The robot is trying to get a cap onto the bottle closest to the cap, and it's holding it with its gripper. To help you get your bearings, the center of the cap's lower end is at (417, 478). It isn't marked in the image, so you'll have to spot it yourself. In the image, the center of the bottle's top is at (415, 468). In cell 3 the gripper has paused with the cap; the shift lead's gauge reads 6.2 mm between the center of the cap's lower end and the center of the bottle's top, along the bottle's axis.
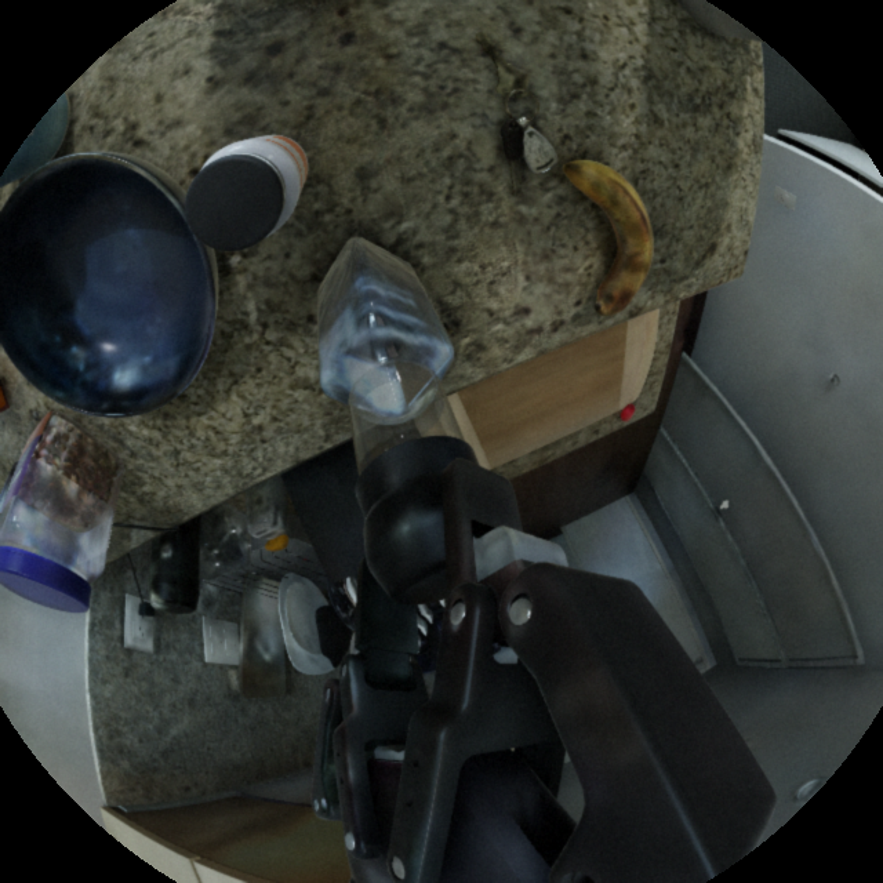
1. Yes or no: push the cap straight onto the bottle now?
No. Tilt the cap's back end 4° left, pivoting on its leading end. Shift the cap 2.3 mm away from the camera. Then push it straight on.
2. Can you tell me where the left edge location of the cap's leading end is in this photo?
(357, 499)
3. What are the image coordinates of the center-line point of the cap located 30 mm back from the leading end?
(444, 548)
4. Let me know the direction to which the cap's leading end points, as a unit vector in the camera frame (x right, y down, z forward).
[-0.34, -0.73, 0.59]
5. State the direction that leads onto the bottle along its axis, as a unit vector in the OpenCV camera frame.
[-0.27, -0.76, 0.59]
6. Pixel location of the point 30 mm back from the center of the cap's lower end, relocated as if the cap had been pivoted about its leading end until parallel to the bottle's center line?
(438, 551)
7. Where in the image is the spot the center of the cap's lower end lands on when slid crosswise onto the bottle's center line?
(418, 481)
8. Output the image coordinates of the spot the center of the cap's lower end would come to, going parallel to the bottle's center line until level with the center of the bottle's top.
(413, 465)
